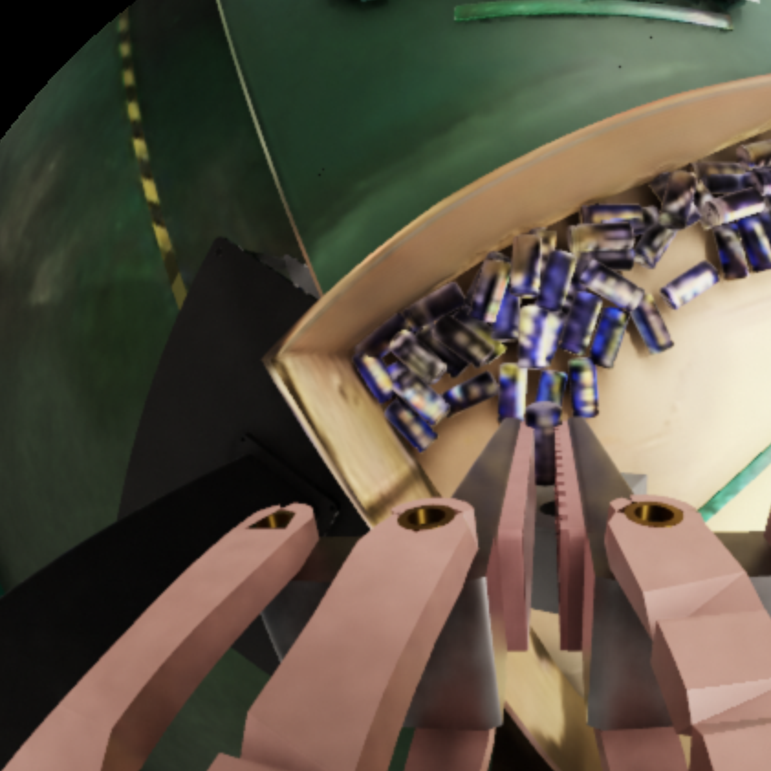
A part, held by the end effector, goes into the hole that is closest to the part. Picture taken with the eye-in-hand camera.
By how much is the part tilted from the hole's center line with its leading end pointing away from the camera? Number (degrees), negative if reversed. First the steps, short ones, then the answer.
Leading end at [545, 479]
10 mm back along its center line: [544, 440]
If it were straight, that would be at [543, 438]
The difference has a component of 1.5 px closer to the camera
At about 0.84 px/mm, that's 1.5 / 0.84 = 1.8 mm
Its rear end leans asin(1.8 / 10) = 10° that way, so its leading end points farther from the camera
=> +10

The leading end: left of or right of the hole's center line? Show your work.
Leading end at [545, 479], hole at [564, 507]
Gap along the axis ≈ 7.1 mm
Pushed straight in, it lands at [547, 508]
Its miss has a component of 16.6 px left
Scale that way ≈ 4.15 px/mm
Offset = 16.6 / 4.15 = 4.0 mm
=> left
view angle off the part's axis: 64°
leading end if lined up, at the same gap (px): [562, 479]
